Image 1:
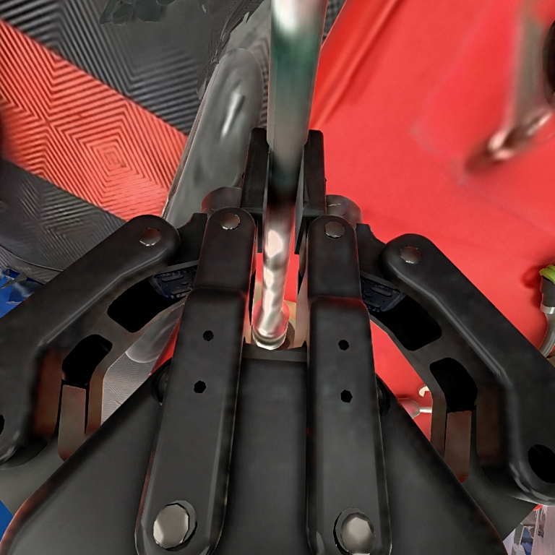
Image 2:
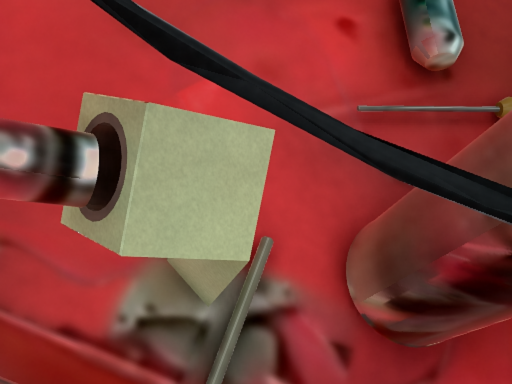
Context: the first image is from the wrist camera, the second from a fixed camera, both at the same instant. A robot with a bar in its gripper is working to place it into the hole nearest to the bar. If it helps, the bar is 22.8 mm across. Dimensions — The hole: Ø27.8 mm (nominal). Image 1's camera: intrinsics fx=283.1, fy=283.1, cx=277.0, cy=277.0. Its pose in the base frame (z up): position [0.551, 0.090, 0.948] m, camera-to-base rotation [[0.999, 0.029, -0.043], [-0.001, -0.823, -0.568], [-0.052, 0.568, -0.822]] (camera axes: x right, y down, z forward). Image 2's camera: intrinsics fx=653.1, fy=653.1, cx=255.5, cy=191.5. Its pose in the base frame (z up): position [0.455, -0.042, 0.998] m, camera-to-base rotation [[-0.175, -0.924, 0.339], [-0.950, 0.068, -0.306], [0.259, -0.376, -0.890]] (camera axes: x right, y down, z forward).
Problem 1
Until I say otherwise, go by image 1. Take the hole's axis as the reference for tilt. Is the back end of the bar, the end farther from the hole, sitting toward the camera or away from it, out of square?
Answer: Away from it
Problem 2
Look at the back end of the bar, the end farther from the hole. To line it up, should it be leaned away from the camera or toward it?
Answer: Toward it
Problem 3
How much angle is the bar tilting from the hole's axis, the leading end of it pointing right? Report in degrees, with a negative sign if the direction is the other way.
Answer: -6
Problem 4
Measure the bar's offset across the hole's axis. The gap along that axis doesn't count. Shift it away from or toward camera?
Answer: Toward
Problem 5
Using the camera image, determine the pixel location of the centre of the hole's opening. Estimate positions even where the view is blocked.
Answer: (271, 336)
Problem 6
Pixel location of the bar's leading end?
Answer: (269, 334)
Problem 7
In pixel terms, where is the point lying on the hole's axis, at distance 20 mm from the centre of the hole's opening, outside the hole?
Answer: (270, 326)
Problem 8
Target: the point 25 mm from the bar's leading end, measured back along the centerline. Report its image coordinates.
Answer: (270, 315)
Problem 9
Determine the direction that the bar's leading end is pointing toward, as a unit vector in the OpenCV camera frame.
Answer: [-0.06, 0.61, 0.79]
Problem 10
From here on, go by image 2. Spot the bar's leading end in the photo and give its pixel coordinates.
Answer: (86, 170)
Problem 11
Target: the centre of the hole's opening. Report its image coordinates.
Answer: (98, 166)
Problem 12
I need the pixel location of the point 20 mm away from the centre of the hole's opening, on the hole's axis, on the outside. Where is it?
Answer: (36, 158)
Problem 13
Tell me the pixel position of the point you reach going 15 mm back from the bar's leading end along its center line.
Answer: (36, 163)
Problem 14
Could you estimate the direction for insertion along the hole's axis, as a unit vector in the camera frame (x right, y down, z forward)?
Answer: [0.75, 0.10, 0.65]
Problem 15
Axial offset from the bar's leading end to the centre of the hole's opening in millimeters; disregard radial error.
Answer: 4.2 mm
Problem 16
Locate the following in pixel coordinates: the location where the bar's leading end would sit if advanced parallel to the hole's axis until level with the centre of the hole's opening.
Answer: (98, 172)
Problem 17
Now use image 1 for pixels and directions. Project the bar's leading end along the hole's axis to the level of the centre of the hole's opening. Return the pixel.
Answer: (269, 336)
